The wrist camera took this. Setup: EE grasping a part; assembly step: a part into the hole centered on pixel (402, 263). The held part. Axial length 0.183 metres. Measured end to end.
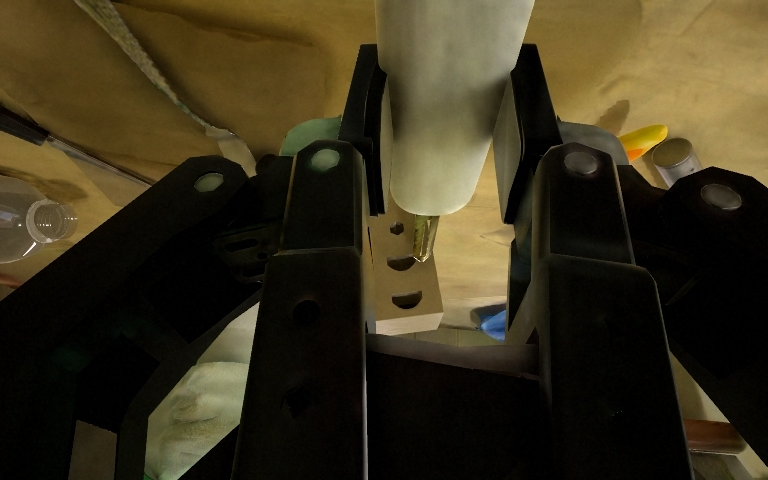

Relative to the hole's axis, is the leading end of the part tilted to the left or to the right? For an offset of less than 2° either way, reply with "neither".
neither

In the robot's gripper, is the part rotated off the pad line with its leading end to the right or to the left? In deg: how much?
left, 1°

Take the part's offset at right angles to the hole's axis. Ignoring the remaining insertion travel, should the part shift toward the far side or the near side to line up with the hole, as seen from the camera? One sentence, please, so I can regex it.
It should shift toward the near side.

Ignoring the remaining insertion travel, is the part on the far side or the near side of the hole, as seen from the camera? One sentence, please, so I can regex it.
It is on the far side.

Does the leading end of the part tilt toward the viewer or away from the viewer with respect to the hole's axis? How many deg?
0°

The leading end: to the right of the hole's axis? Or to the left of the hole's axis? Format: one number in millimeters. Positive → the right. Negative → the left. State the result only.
+10.3

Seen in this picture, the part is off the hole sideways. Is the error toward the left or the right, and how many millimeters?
Toward the right, 10.3 mm

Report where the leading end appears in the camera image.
(422, 261)

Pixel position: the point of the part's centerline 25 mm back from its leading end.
(424, 242)

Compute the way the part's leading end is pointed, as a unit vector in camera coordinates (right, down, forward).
[0.04, 0.39, 0.92]

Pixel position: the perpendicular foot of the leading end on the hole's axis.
(402, 262)

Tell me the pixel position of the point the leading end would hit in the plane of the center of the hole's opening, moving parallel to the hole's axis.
(422, 262)

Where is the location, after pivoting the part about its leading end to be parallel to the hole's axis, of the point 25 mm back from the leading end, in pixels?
(424, 242)
